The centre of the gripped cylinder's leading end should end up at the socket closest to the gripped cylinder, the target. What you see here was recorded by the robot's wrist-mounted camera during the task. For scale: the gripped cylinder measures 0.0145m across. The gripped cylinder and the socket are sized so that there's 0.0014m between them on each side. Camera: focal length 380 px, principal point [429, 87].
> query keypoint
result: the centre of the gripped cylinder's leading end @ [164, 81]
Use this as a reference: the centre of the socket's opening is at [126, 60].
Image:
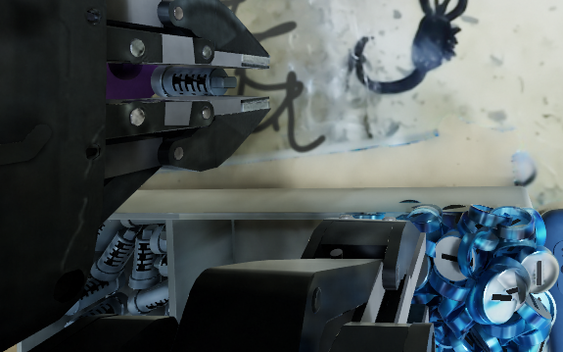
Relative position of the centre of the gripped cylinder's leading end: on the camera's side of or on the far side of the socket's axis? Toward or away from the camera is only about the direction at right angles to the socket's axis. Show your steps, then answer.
Leading end at [164, 81], socket at [126, 60]
Gap along the axis ≈ 23.1 mm
Pushed straight in, it lands at [116, 79]
Its miss has a component of 9.5 px towards the camera
Scale that way ≈ 2.09 px/mm
Offset = 9.5 / 2.09 = 4.5 mm
Final answer: Camera's side
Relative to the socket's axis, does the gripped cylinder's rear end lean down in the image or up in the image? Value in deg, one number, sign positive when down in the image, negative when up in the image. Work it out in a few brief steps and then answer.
Leading end at [164, 81]
30 mm back along its center line: [228, 82]
If it were straight, that would be at [230, 82]
The difference has a component of 0.5 px up in the image
At about 2.4 px/mm, that's 0.5 / 2.4 = 0.2 mm
Its rear end leans asin(0.2 / 30) = 0° that way
Final answer: 0
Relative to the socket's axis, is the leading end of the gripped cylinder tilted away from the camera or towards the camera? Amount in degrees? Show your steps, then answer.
If it were straight, the gripped cylinder would be seen about 48° from end-on
It's seen about 46° from end-on
Its rear end leans 48 - 46 = 2° towards the camera, so its leading end points away from the camera
Final answer: 2° away
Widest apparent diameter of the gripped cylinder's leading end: 34 px
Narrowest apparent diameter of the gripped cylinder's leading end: 29 px
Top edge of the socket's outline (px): [126, 41]
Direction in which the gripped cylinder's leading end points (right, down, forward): [-0.99, -0.02, 0.16]
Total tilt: 2°
